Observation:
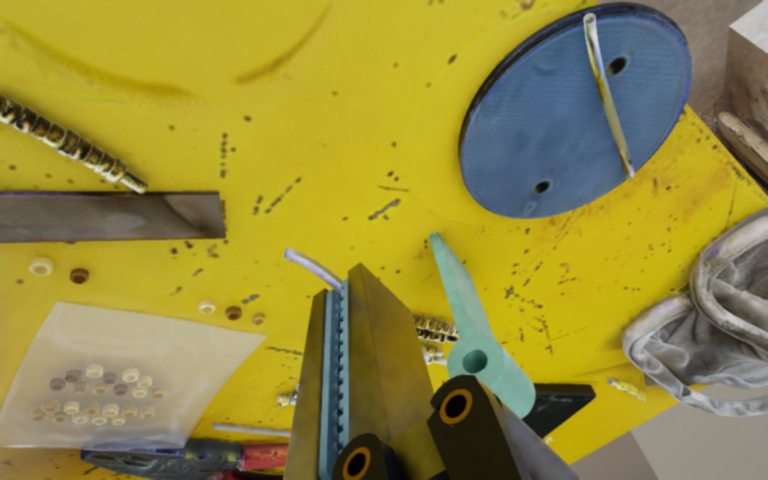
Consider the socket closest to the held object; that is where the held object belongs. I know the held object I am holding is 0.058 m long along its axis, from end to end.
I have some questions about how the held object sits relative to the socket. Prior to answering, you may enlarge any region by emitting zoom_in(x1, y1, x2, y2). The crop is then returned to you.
zoom_in(400, 330, 520, 450)
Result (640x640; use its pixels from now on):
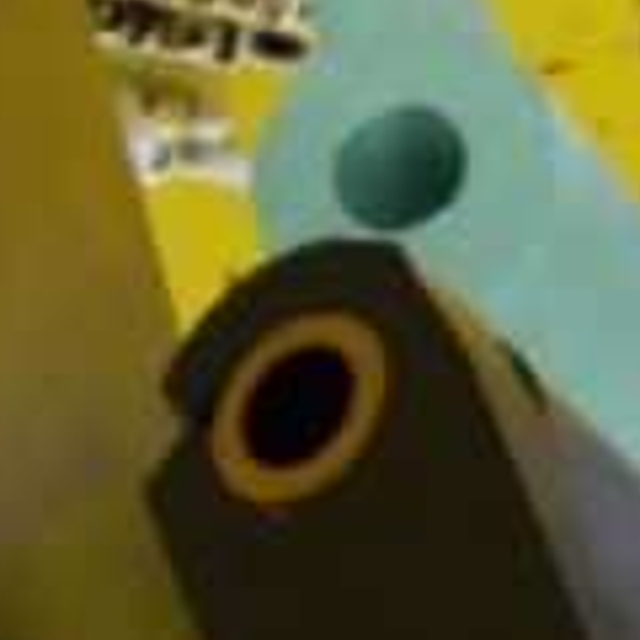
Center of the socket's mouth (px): [399, 168]
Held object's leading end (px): [145, 157]
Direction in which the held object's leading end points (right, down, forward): [0.67, 0.61, 0.43]
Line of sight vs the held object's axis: 53°

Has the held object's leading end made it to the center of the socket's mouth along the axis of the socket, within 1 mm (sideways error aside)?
No
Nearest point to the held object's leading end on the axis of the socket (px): [253, 24]
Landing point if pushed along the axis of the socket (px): [302, 289]

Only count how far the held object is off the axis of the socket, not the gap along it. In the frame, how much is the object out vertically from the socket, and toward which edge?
6.9 mm, toward the bottom edge

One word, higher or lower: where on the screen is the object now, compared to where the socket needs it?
lower

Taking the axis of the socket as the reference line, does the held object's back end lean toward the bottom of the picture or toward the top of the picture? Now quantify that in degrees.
Hard to tell from this view: somewhere between 49° up and 10° up. A closer look or another angle would help.

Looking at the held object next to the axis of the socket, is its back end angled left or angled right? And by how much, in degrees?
Unclear from this view: probably between 25° left and 14° right. A closer look or another angle would help.
